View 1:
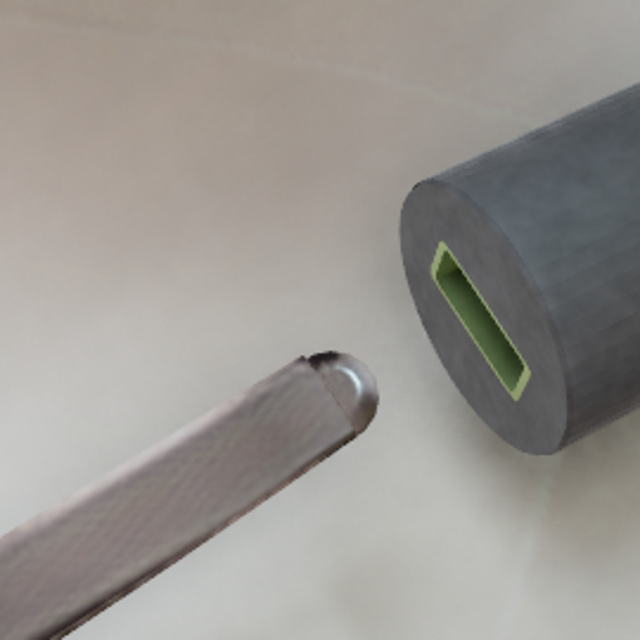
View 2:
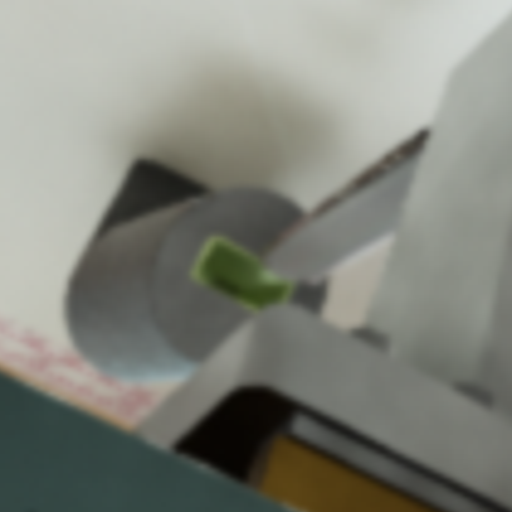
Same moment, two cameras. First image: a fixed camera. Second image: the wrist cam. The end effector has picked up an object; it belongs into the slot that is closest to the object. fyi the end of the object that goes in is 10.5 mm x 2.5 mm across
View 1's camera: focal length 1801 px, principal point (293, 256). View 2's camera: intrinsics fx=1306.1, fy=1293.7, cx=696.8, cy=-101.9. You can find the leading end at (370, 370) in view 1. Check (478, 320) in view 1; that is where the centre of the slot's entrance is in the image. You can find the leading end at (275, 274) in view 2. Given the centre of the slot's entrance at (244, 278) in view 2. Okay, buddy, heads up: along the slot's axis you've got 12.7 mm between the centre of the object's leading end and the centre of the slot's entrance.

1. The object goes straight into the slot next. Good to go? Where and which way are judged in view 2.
Not yet. Tilt the object's tail end 12° toward the bottom of the picture and 5° toward the viewer, pivoting on its leading end. Then push it straight in.

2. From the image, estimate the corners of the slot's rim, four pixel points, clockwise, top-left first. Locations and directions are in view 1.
(445, 246), (525, 366), (512, 394), (434, 278)

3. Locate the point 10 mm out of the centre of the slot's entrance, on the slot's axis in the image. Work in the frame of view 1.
(393, 362)

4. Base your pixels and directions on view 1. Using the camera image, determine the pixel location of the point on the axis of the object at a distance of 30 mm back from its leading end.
(107, 542)

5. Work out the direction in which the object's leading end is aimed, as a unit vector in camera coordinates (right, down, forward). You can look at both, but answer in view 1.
[0.83, -0.54, 0.13]

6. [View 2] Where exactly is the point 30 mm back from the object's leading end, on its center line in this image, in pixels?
(370, 209)

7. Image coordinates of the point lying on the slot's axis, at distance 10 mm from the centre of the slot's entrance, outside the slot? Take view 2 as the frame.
(269, 272)

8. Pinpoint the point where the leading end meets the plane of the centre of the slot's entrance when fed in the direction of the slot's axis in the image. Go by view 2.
(243, 281)

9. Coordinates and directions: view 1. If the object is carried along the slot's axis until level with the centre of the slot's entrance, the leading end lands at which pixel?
(478, 317)

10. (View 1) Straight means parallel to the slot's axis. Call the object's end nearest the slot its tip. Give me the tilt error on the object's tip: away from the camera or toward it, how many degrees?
Toward the camera, 11°
